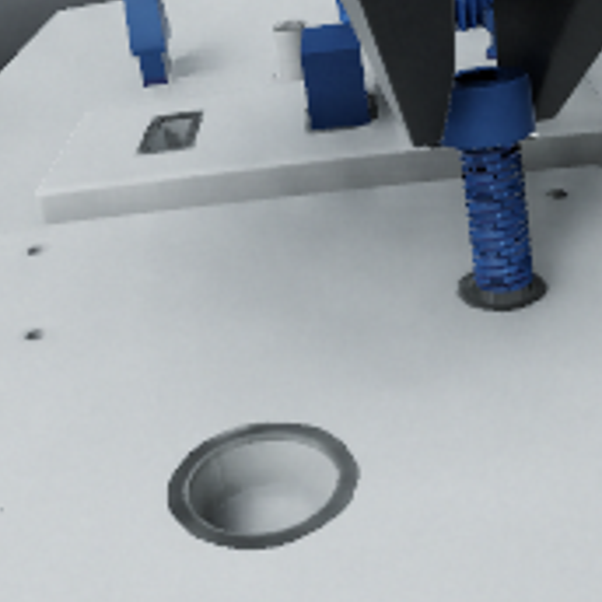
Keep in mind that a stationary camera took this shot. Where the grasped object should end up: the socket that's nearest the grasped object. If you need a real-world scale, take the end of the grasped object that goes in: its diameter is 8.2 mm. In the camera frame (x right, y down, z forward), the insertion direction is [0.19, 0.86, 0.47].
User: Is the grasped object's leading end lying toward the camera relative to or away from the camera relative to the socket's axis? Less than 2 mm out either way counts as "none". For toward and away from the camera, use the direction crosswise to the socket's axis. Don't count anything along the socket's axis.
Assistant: toward

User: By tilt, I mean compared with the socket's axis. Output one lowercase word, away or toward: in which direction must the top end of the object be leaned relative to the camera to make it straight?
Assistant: toward

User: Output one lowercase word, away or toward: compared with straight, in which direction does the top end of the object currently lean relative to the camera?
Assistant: away

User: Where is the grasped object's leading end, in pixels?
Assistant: (504, 280)

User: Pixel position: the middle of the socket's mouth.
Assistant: (501, 288)

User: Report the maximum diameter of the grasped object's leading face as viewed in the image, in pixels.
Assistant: 59

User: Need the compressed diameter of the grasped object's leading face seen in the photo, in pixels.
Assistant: 24

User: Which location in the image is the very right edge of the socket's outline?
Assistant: (532, 286)

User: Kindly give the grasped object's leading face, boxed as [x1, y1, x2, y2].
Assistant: [474, 268, 533, 293]

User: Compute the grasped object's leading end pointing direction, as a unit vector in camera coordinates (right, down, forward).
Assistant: [0.22, 0.91, 0.34]

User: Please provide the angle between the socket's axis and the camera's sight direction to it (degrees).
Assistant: 60

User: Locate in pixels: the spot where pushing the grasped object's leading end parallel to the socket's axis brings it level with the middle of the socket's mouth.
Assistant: (505, 304)

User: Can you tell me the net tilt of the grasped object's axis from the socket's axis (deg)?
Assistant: 8
